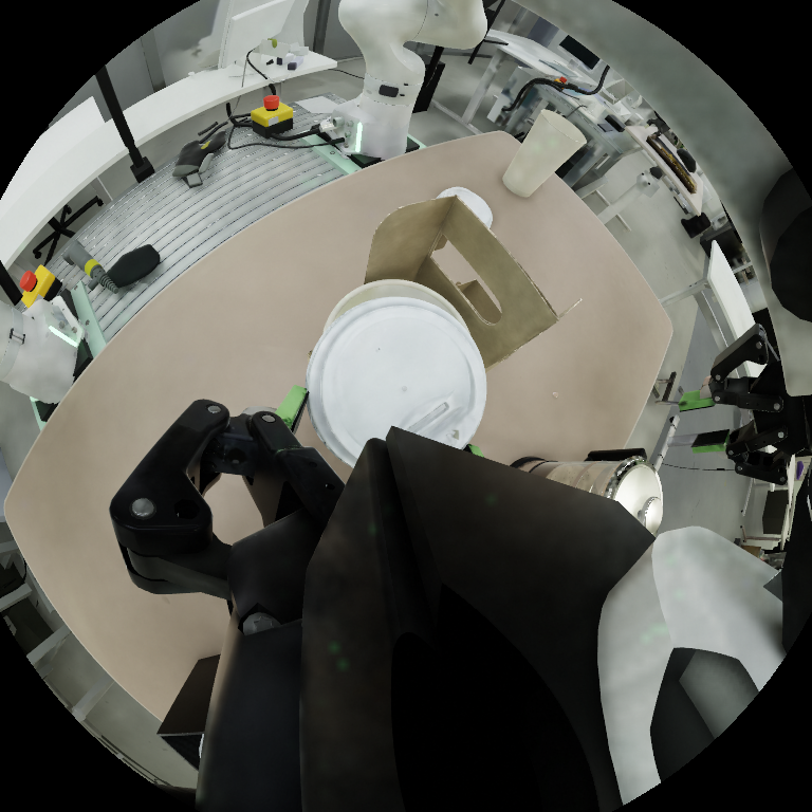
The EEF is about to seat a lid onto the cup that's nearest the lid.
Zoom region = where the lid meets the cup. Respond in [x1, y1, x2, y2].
[190, 180, 650, 640]
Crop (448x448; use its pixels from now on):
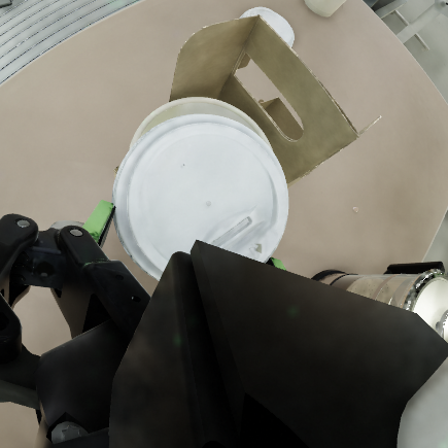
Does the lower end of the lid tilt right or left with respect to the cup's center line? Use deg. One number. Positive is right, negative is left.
0.3
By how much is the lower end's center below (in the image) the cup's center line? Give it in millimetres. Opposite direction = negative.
24.6
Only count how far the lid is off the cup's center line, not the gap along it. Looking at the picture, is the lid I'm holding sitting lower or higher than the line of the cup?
lower
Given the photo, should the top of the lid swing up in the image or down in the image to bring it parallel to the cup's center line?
Up
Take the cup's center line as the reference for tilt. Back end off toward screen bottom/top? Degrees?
Toward screen bottom, 12.1°
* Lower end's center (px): [203, 203]
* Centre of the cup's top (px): [207, 164]
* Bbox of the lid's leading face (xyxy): [112, 114, 285, 290]
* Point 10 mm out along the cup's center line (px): [212, 158]
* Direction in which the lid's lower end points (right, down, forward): [-0.23, -0.06, 0.97]
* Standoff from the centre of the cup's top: 10.1 mm
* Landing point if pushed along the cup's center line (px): [199, 206]
